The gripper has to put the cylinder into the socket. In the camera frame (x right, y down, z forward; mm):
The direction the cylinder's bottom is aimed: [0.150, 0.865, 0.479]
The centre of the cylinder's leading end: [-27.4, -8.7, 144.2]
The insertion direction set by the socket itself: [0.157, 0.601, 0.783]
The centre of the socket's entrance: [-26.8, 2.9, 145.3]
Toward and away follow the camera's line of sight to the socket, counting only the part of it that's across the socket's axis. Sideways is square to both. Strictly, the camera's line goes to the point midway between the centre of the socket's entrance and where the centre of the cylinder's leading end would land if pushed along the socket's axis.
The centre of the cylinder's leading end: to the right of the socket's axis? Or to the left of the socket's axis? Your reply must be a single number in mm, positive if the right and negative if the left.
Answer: 4
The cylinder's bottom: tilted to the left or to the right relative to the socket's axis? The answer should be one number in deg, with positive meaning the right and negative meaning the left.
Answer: -10
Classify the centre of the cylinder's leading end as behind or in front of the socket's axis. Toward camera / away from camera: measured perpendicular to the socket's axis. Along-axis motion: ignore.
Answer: behind
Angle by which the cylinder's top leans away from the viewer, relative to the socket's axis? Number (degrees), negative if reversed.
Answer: 21
